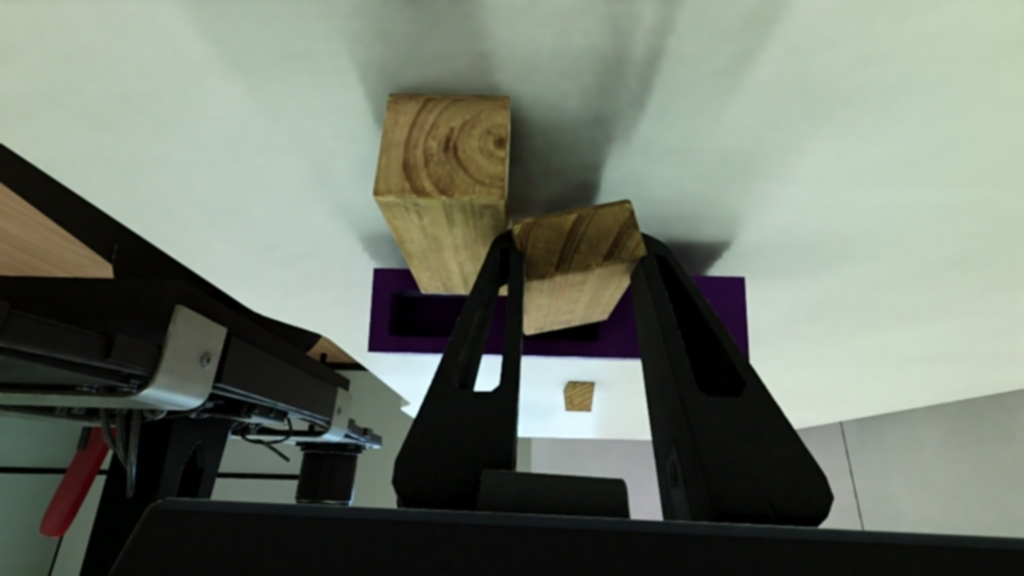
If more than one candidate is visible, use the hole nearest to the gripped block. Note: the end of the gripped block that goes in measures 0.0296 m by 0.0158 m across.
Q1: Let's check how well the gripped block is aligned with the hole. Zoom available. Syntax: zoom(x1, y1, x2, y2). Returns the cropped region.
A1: zoom(480, 210, 670, 400)
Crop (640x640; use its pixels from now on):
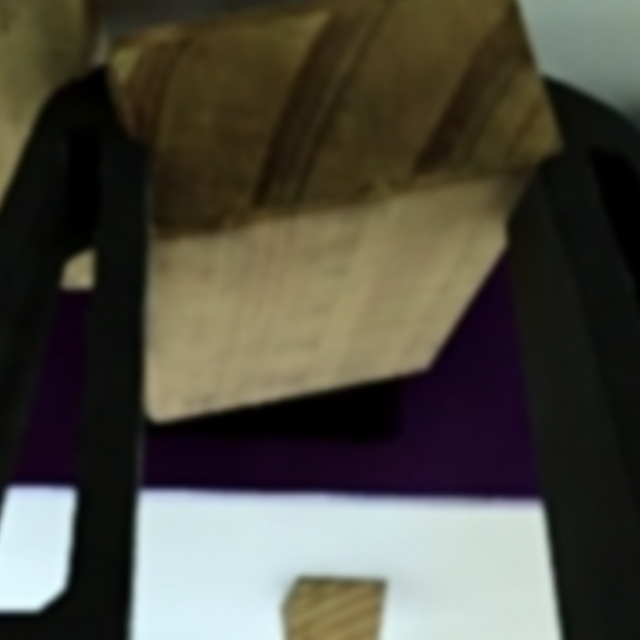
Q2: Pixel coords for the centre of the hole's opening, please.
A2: (257, 359)
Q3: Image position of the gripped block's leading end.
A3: (272, 325)
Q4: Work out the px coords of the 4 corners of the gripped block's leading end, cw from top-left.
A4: (117, 281), (393, 228), (431, 371), (147, 426)
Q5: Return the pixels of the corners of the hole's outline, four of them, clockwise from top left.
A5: (117, 278), (400, 285), (401, 441), (113, 434)
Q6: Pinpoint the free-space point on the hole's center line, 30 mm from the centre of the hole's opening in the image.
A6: (288, 322)
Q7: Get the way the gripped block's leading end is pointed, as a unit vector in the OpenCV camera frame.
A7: [0.02, 0.31, 0.95]
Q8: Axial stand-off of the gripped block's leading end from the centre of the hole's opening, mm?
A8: Hard to tell when looking along the axis: probably 0 to 18 mm. A look from the side would help.
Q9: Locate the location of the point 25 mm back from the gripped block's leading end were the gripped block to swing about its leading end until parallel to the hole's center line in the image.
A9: (300, 289)
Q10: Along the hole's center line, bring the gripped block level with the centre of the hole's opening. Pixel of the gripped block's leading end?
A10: (267, 332)
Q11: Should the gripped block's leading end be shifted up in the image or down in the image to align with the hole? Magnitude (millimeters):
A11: 2.9 mm down
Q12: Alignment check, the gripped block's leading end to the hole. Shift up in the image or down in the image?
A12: Down
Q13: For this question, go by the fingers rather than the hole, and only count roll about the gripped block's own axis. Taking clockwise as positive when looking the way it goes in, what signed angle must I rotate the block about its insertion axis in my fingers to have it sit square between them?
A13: 13°
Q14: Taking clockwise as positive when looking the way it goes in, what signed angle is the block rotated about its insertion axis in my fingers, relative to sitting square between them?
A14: -13°
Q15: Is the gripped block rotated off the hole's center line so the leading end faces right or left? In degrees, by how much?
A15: 1 degree right
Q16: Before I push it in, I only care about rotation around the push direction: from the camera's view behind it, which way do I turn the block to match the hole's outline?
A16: Clockwise
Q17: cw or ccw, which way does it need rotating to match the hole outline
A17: cw
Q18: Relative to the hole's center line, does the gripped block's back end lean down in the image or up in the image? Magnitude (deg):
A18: 8 degrees up
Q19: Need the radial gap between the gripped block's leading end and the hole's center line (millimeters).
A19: 3.1
